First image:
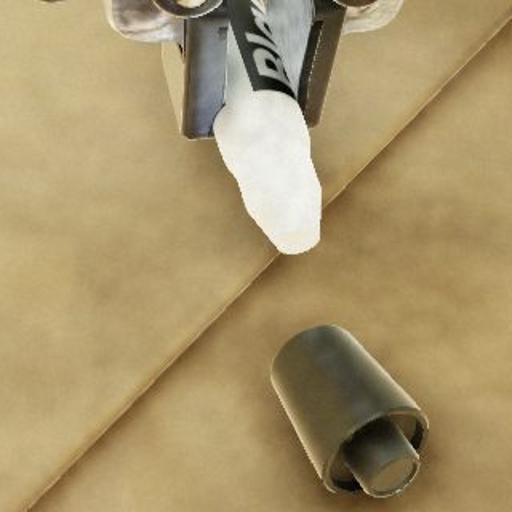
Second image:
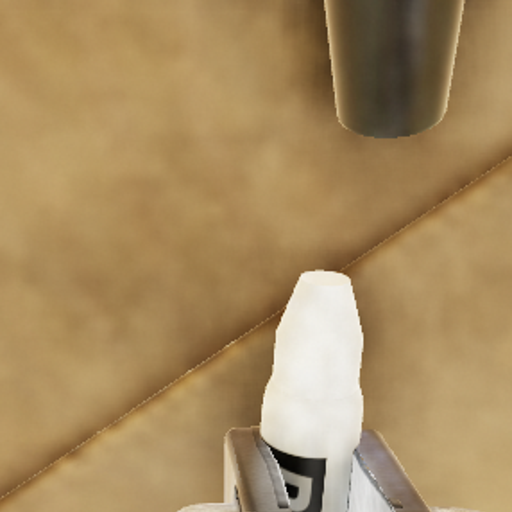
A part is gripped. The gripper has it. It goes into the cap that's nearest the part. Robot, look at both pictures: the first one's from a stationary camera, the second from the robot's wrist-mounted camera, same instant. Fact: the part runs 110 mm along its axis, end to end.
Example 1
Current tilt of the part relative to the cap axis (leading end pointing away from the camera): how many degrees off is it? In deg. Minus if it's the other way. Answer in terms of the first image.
10.5
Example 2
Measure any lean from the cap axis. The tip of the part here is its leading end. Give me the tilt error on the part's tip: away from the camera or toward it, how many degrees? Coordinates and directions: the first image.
Away from the camera, 10.5°
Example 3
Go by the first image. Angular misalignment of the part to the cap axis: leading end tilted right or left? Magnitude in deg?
Left, 15.6°
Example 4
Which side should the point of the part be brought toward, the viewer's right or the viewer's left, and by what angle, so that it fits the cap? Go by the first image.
The viewer's right, 15.6°
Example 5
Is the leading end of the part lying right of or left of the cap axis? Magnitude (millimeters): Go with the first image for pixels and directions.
Right, 10.5 mm
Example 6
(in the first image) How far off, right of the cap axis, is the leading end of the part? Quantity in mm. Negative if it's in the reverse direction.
10.5
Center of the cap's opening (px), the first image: (311, 359)
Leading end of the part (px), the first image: (298, 241)
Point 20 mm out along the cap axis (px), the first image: (260, 287)
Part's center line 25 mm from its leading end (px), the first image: (262, 136)
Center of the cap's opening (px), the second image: (390, 112)
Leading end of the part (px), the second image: (325, 278)
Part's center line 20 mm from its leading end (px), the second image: (314, 389)
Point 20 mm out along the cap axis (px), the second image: (387, 229)
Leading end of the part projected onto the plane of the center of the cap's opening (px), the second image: (321, 130)
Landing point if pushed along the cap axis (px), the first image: (367, 330)
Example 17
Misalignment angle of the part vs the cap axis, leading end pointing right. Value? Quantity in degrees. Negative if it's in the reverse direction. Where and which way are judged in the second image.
6.0
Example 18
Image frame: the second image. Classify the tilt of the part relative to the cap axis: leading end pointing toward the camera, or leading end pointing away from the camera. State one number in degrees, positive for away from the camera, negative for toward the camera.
17.8
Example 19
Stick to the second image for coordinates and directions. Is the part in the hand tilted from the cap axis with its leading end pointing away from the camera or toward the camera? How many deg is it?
Away, 17.8°
